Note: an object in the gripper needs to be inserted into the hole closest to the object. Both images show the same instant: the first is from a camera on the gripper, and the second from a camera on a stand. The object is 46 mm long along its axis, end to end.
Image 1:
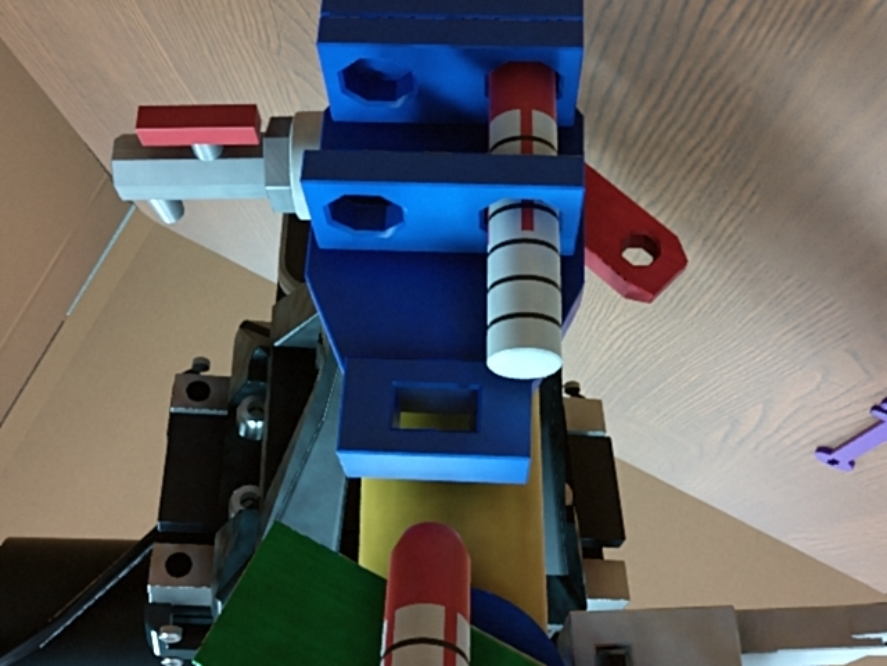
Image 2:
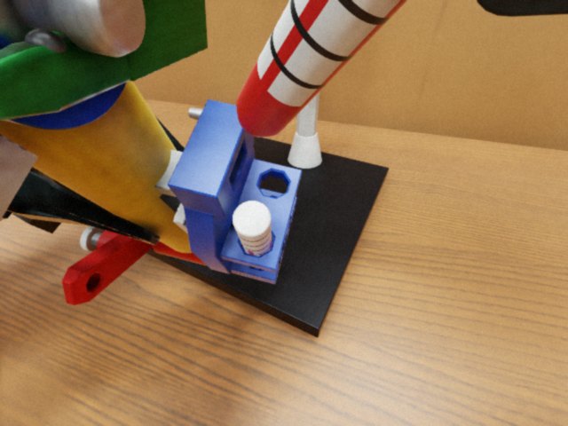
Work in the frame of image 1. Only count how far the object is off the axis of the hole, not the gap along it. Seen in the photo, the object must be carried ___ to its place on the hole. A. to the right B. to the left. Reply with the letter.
B

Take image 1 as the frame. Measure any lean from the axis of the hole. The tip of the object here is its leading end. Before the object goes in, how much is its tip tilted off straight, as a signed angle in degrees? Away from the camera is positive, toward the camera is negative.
+27°

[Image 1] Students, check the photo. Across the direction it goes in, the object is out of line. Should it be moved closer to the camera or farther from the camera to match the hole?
Farther

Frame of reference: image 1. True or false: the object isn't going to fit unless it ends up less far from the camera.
False
